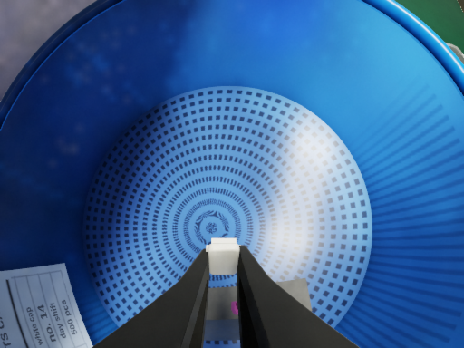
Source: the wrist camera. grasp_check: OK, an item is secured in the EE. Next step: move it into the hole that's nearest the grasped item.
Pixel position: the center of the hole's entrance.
[248, 307]
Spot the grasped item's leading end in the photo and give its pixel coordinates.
[222, 269]
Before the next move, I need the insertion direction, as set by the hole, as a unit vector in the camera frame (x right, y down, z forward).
[0.20, 0.85, 0.49]
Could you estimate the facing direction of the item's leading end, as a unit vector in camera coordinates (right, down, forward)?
[-0.05, 0.78, 0.62]
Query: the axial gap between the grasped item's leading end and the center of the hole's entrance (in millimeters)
35.3
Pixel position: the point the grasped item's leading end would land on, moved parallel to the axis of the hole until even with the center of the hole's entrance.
[236, 302]
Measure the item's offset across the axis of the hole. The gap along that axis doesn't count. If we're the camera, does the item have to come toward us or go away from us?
toward us
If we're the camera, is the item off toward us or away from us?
away from us
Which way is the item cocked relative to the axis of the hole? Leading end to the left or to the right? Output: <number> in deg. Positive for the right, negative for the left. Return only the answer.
-11
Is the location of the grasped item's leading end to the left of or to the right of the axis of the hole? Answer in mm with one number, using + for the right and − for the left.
-5.9
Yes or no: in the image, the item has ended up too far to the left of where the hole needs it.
Yes
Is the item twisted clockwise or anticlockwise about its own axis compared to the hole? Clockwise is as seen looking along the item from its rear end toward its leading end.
Anticlockwise
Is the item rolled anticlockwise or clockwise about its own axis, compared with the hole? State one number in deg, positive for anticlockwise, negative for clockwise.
+4
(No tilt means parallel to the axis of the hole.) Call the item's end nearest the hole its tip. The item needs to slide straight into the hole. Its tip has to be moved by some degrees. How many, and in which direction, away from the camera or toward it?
13 degrees, toward the camera.
